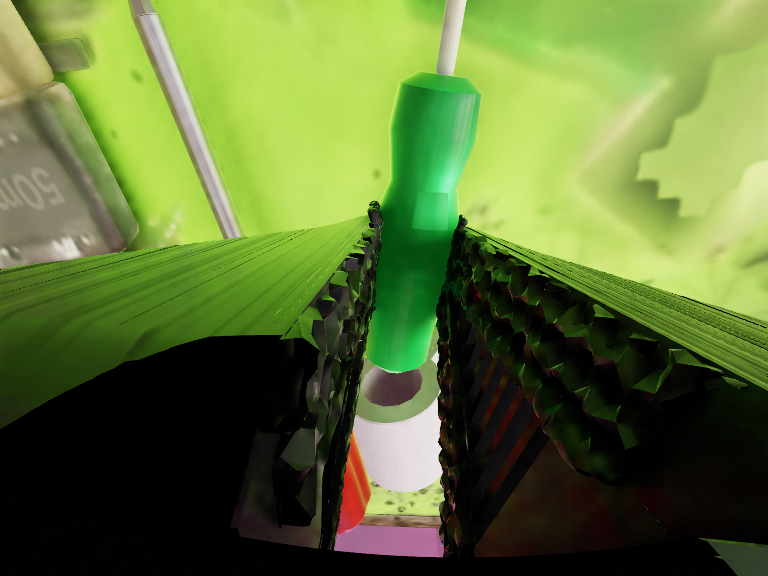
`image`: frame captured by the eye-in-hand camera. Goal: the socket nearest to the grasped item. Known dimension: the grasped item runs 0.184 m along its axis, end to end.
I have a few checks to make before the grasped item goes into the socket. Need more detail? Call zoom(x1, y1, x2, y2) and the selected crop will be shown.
zoom(320, 160, 700, 540)
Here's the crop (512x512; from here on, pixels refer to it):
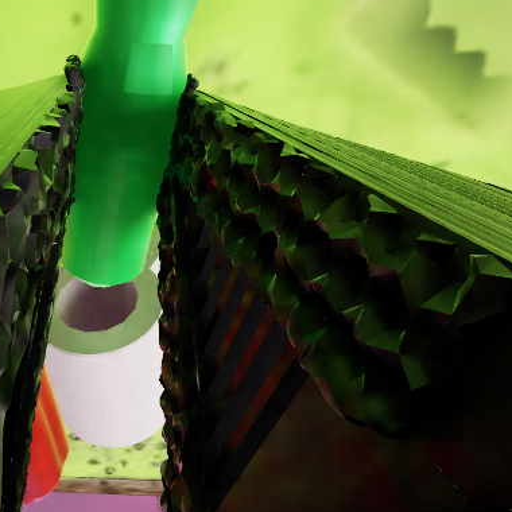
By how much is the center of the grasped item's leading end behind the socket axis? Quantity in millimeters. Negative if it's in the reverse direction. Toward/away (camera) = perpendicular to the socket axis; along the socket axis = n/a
-7.0
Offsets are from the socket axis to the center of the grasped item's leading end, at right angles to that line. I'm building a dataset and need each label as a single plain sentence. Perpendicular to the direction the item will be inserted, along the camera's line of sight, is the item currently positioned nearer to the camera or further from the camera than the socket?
It is positioned nearer to the camera.
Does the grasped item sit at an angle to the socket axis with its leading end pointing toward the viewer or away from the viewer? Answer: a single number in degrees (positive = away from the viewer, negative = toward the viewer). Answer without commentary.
3.6
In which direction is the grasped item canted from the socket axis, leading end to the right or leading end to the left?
Left
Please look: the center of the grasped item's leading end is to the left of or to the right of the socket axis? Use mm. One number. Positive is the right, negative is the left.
1.8
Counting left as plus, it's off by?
-1.8 mm
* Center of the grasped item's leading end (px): [98, 268]
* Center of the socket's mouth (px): [96, 298]
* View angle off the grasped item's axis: 46.9°
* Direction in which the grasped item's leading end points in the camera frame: [-0.11, 0.83, 0.54]
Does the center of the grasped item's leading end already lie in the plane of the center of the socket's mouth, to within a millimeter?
No
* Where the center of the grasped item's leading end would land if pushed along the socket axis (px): [109, 319]
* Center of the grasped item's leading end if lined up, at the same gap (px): [86, 248]
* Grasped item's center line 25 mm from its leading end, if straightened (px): [78, 167]
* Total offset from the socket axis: 7.3 mm
